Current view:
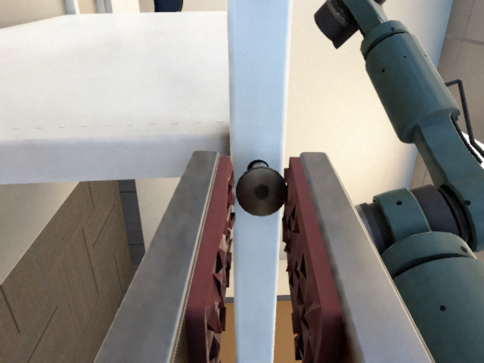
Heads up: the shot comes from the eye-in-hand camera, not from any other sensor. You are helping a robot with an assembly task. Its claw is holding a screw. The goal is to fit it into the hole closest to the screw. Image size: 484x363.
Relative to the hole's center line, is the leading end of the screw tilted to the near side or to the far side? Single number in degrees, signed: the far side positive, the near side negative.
+18.3

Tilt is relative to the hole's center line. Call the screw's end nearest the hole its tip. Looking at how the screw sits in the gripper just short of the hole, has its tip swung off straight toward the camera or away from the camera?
Its tip has swung 18.3° away from the camera.

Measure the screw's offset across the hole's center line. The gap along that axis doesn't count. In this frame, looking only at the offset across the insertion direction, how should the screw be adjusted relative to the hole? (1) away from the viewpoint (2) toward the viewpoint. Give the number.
1

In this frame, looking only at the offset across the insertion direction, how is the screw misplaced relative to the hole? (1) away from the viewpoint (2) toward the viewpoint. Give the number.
2
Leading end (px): (259, 170)
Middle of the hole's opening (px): (257, 169)
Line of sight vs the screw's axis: 9.8°
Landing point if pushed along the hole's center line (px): (257, 161)
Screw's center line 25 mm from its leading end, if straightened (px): (270, 225)
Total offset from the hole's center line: 2.6 mm
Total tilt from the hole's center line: 18.3°
